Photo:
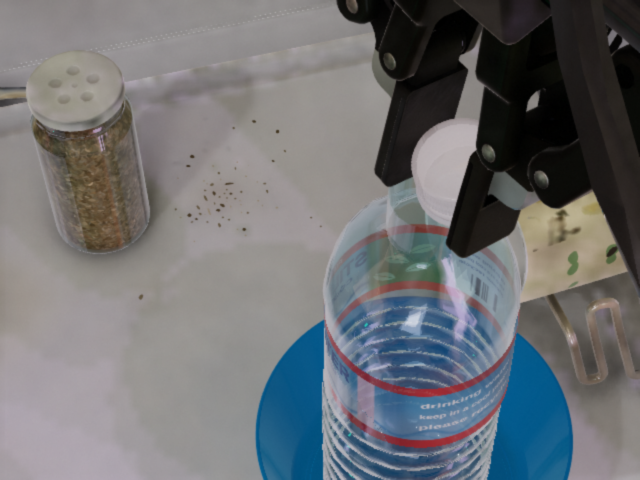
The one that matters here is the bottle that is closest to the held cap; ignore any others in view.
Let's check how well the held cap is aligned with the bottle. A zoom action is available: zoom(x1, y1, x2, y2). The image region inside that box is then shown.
zoom(350, 50, 600, 300)
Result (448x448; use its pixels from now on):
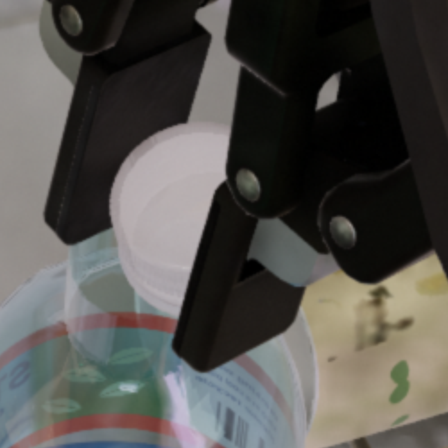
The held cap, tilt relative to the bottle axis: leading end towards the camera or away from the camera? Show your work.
Leading end at (207, 238)
10 mm back along its center line: (198, 209)
If it were straight, that would be at (211, 199)
The difference has a component of 9.3 px towards the camera
At about 5.07 px/mm, that's 9.3 / 5.07 = 1.8 mm
Its back end leans asin(1.8 / 10) = 10° that way, so its leading end points away from the camera
=> Away
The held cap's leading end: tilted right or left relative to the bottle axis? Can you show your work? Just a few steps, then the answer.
Leading end at (207, 238)
10 mm back along its center line: (198, 209)
If it were straight, that would be at (211, 199)
The difference has a component of 11.7 px left
At about 6.47 px/mm, that's 11.7 / 6.47 = 1.8 mm
Its back end leans asin(1.8 / 10) = 10° that way, so its leading end points right
=> Right
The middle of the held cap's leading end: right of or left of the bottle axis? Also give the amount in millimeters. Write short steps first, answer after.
Leading end at (207, 238), bottle at (142, 259)
Gap along the axis ≈ 14.1 mm
Pushed straight on, it lands at (202, 291)
Its miss has a component of 61.8 px right
Scale that way ≈ 6.15 px/mm
Offset = 61.8 / 6.15 = 10.0 mm
=> Right, 10.0 mm
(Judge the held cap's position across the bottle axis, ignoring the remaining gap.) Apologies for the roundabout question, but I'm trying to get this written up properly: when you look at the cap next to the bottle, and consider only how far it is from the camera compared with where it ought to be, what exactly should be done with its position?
Move it farther from the camera
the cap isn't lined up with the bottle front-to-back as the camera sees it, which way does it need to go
back, away from the camera
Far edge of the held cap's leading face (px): (210, 159)
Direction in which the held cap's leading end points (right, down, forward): [0.22, 0.42, 0.88]
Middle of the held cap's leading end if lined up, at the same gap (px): (146, 206)
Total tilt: 15°
